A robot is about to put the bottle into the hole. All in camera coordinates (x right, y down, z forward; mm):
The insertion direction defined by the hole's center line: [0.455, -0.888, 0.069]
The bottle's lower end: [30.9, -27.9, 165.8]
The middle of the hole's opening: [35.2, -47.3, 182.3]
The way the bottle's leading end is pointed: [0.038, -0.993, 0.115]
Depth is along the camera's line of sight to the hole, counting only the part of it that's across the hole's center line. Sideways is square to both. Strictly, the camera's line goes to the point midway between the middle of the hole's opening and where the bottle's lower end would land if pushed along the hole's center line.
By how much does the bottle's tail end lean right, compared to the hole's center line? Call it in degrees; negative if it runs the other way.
25

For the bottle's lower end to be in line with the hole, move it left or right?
Left

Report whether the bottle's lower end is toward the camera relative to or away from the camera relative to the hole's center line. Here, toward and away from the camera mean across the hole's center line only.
Toward

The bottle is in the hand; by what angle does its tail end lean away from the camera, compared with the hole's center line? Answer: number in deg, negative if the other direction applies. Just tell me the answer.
-1
